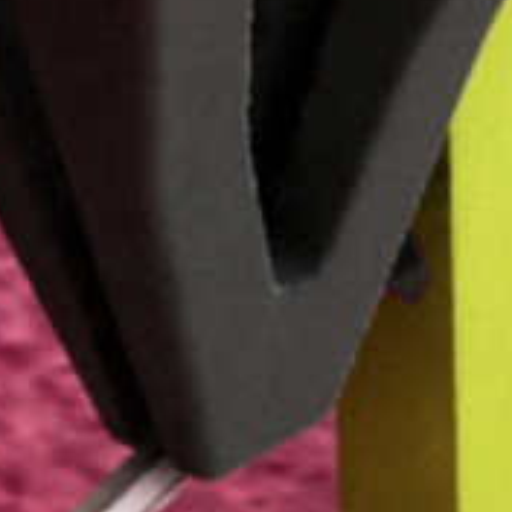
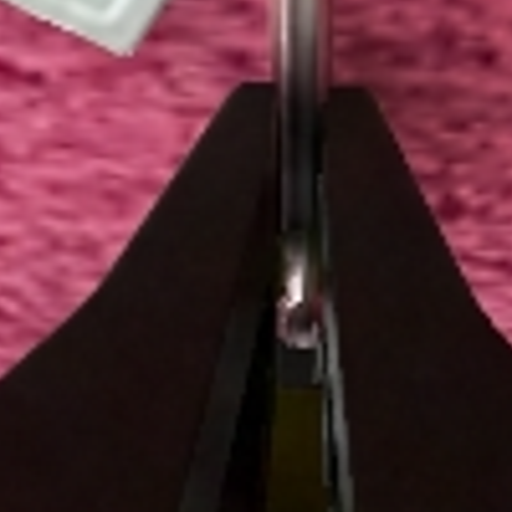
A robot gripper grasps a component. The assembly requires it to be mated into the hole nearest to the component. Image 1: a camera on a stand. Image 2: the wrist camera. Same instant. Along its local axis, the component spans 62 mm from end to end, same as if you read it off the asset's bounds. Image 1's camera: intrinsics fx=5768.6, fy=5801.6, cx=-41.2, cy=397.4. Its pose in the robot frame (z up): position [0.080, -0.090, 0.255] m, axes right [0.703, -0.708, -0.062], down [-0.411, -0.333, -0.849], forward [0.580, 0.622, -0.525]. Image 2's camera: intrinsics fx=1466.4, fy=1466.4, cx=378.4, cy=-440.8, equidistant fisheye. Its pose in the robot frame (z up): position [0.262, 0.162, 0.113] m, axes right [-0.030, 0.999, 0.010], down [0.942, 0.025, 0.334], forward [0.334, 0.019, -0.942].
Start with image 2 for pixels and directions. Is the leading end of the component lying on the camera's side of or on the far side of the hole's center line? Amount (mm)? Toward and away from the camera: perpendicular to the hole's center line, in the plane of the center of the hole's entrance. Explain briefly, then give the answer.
Image 2: leading end at (302, 336), hole at (299, 359)
Image 1: leading end at (365, 274), hole at (397, 261)
Let g be the gap along the axis, d the offset away from image 2's camera, and s the offset to the right in image 2
s ≈ 0.1 mm
In image 2 it looks 1.9 mm out along the axis: 0.63 g + 0.77 d = 1.9
In image 1 it looks -0.2 mm across the axis (down is positive): 0.74 d - 0.67 s = -0.2
Solving: g = 3.2 mm, d = -0.2 mm
Answer: camera's side, 0.2 mm
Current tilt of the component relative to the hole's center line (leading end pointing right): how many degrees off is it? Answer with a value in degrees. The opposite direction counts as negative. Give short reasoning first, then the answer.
Leading end at (302, 336)
20 mm back along its center line: (301, 123)
If it were straight, that would be at (320, 161)
The difference has a component of 23.5 px left
At about 13.77 px/mm, that's 23.5 / 13.77 = 1.7 mm
Its tail end leans asin(1.7 / 20) = 5° that way, so its leading end points right
Answer: +5
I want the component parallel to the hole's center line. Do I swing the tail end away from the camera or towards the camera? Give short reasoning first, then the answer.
Leading end at (302, 336)
20 mm back along its center line: (301, 123)
If it were straight, that would be at (320, 161)
The difference has a component of 41.6 px away from the camera
At about 9.02 px/mm, that's 41.6 / 9.02 = 4.6 mm
Its tail end leans asin(4.6 / 20) = 13° that way, so its leading end points towards the camera
Answer: towards
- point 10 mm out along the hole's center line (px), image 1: (302, 312)
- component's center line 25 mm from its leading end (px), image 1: (149, 480)
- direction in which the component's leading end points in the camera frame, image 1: [0.66, -0.60, 0.45]
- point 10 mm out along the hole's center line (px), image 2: (307, 280)
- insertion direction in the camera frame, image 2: [-0.09, 0.94, 0.33]
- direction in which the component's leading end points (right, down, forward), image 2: [-0.01, 0.99, 0.10]
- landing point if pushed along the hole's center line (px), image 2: (300, 361)
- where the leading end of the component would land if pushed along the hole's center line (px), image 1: (396, 258)
